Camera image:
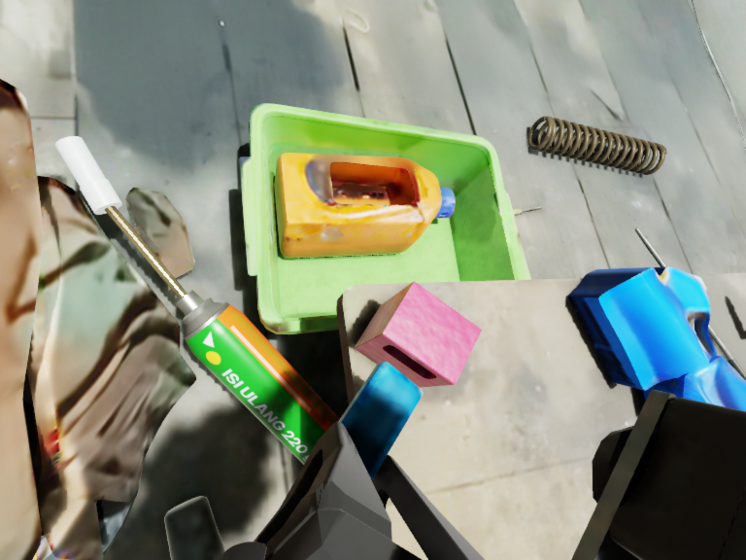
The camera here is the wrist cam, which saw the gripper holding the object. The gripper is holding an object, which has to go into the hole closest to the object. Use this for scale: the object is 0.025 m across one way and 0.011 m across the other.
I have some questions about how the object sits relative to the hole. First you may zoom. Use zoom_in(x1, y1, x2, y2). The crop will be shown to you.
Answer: zoom_in(320, 310, 500, 490)
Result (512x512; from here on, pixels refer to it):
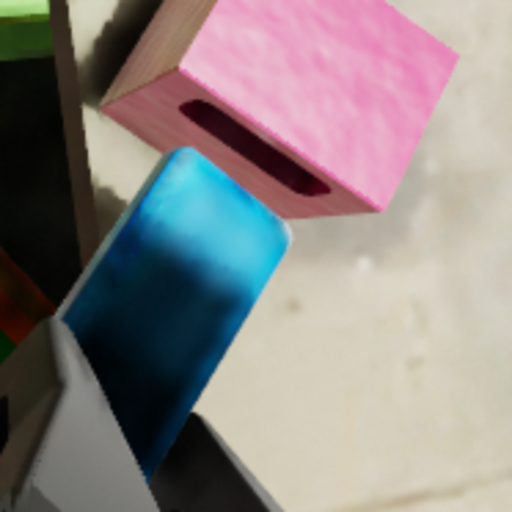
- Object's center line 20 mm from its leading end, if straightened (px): (174, 294)
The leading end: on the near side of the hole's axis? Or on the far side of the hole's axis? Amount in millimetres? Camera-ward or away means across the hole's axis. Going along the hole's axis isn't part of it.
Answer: 14.1 mm to the near side
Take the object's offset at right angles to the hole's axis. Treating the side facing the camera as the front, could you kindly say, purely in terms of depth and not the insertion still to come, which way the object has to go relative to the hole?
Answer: Toward the back
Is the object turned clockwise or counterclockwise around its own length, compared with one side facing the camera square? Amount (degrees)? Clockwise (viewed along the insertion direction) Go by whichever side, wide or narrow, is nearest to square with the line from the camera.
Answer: 16° clockwise
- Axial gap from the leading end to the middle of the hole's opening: 11.3 mm
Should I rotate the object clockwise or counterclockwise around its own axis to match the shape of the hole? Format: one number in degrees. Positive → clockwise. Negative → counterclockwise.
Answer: -1
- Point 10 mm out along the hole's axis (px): (227, 196)
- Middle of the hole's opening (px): (253, 149)
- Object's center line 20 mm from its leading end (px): (168, 289)
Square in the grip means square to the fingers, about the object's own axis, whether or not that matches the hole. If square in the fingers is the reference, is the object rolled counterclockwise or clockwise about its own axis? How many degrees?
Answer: 8° counterclockwise
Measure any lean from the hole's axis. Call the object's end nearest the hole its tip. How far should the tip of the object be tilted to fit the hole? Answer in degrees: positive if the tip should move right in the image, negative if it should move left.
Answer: -4°
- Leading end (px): (233, 186)
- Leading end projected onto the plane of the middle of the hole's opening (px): (265, 129)
